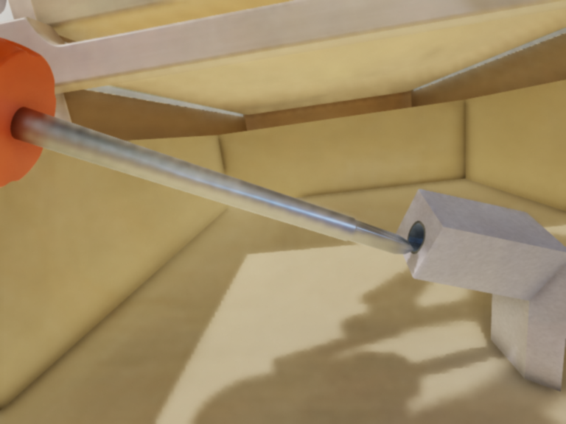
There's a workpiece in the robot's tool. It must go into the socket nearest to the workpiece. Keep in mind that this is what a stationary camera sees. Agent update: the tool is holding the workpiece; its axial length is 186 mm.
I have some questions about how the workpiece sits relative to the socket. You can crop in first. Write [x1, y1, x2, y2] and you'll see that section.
[330, 160, 480, 310]
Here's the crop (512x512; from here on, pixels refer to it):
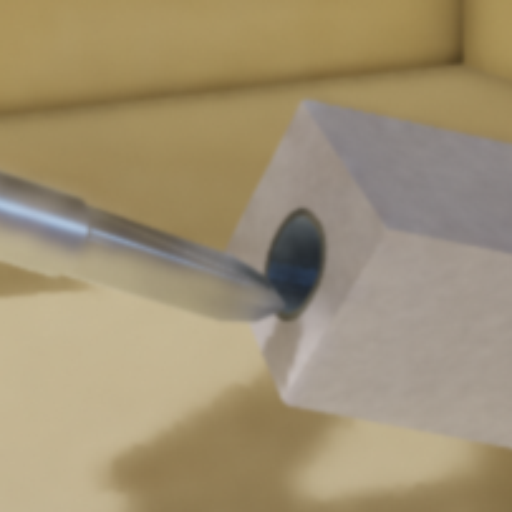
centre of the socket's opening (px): [293, 264]
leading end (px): [280, 305]
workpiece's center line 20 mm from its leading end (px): [83, 242]
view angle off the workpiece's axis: 50°
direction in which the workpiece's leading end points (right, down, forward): [0.91, 0.29, 0.29]
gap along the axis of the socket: 1.3 mm
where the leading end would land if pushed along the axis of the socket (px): [295, 308]
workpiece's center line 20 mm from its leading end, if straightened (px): [56, 260]
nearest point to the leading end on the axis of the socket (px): [279, 261]

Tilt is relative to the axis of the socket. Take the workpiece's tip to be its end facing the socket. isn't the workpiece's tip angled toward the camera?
no

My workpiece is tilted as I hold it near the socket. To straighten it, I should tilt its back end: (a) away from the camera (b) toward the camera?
a

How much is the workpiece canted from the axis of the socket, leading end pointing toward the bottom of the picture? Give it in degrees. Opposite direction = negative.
+6

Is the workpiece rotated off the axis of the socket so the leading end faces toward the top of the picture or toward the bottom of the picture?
down

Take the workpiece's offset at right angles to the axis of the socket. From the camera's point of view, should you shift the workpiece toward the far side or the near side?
The far side

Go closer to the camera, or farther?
Farther.

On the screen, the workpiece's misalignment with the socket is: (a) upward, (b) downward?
(b) downward

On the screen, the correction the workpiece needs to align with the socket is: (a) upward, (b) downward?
(a) upward
